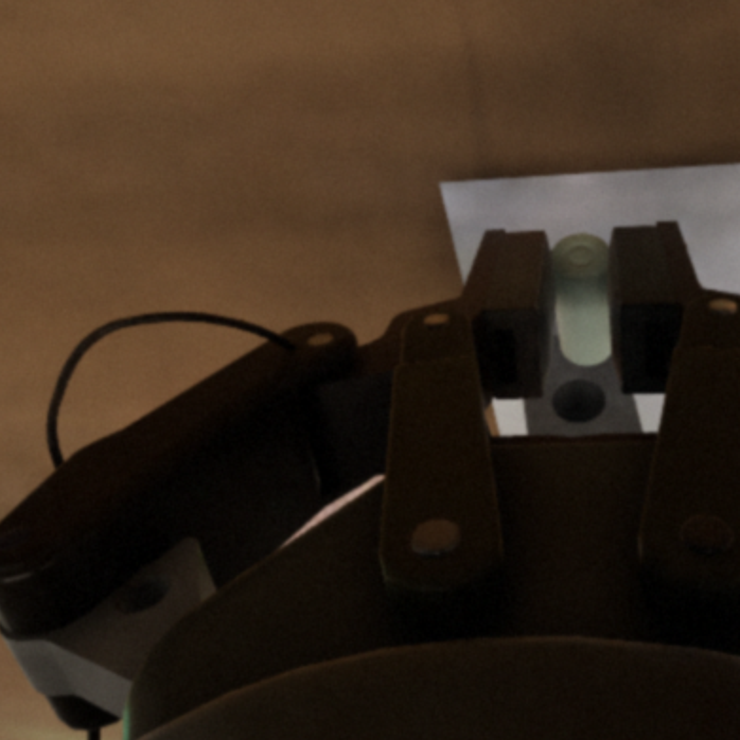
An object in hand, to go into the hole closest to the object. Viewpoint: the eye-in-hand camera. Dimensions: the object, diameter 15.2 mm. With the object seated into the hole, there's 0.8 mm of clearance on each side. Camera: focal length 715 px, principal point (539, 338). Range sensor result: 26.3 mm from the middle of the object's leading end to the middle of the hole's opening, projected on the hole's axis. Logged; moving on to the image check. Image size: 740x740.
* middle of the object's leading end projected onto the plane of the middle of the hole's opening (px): (590, 399)
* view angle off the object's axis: 33°
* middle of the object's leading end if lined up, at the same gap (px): (574, 345)

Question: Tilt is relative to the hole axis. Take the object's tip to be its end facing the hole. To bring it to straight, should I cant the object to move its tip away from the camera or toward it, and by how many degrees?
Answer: Tip toward the camera, 8°
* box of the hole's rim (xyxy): [552, 379, 606, 422]
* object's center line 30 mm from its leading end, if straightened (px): (582, 265)
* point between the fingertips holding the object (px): (581, 266)
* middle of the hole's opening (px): (578, 400)

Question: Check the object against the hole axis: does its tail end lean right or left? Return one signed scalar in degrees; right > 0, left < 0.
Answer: -1
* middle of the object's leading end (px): (587, 343)
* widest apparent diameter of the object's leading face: 54 px
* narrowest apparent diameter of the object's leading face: 45 px
